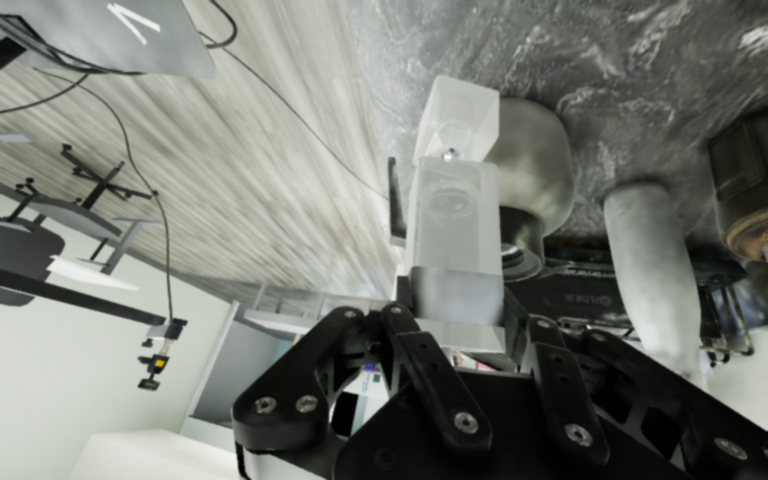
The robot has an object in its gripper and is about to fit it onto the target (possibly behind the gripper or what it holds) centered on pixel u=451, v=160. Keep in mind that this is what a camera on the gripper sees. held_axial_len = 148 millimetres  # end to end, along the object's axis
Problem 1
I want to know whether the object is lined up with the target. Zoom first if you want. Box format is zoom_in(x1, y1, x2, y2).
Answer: zoom_in(350, 130, 500, 280)
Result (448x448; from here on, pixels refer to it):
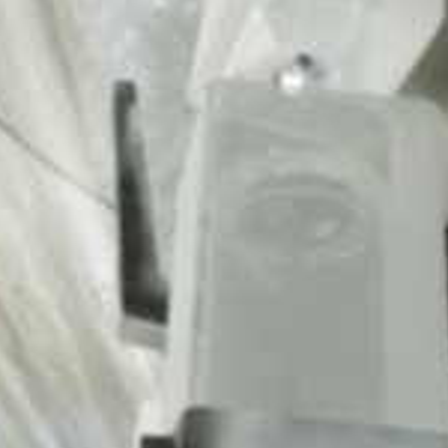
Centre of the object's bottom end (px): (295, 150)
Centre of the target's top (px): (301, 89)
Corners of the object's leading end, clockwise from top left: (208, 72), (444, 99), (365, 212), (176, 191)
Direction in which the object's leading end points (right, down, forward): [0.09, -0.93, 0.36]
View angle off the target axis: 46.3 degrees
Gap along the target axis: 1.8 cm
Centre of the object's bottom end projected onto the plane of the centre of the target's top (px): (302, 89)
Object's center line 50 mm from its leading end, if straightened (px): (273, 349)
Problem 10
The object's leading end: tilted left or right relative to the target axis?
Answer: Left
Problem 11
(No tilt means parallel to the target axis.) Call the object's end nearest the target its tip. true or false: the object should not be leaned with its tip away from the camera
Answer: false
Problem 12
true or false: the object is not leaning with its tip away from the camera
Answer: true
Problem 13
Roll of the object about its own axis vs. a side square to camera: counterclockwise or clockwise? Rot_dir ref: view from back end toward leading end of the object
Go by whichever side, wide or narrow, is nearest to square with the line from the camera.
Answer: Clockwise
